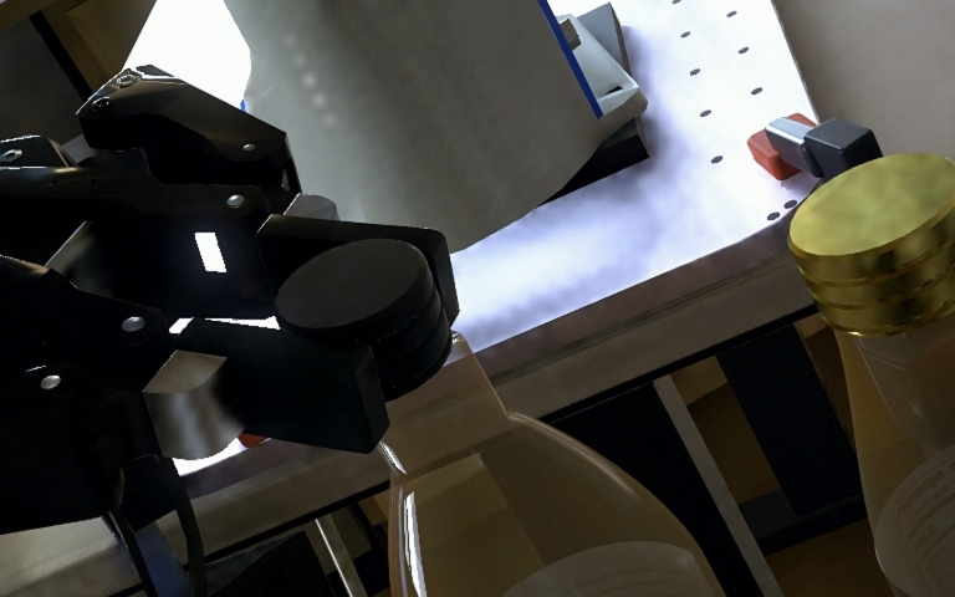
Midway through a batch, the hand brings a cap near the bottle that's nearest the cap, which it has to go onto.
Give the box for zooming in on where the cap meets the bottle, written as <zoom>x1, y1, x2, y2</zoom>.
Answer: <zoom>270, 230, 540, 500</zoom>
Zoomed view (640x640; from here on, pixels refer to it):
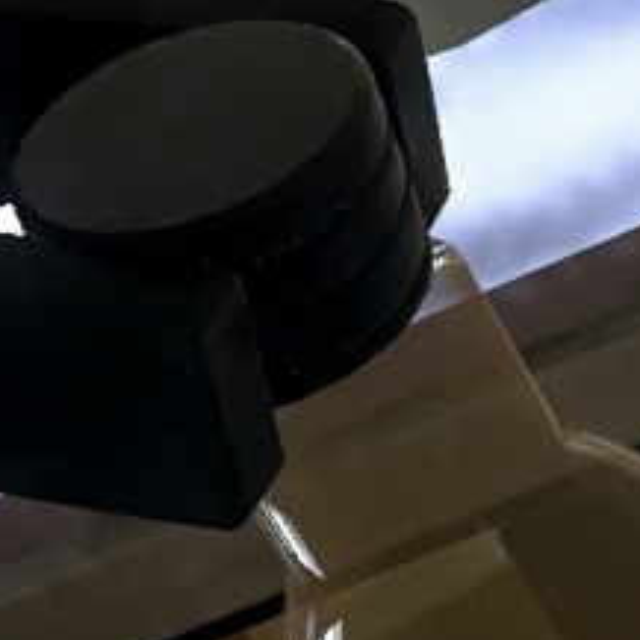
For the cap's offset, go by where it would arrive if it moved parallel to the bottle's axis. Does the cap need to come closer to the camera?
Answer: Yes.
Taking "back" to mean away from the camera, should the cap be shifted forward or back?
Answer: forward
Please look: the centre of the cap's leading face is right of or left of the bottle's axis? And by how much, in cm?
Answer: 0.36 cm left
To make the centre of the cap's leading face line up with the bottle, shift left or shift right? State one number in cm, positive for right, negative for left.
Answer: 0.36
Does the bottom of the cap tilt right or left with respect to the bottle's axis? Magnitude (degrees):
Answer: 8 degrees left
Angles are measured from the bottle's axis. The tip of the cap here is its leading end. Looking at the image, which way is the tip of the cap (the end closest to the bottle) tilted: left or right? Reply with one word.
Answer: left
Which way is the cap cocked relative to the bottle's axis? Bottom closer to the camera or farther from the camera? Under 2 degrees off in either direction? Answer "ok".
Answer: farther
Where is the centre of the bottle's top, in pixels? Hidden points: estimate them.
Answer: (326, 334)
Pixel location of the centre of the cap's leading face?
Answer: (256, 306)
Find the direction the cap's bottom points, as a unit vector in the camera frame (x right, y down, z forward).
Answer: [0.27, 0.80, 0.54]
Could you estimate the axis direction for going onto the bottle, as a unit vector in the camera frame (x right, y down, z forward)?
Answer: [0.44, 0.79, 0.43]
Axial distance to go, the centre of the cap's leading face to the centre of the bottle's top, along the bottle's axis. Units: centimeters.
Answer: 0.46 cm
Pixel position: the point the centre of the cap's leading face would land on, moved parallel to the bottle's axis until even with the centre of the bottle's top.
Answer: (283, 350)
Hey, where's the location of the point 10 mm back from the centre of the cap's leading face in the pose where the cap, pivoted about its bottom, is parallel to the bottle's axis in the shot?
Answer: (197, 208)
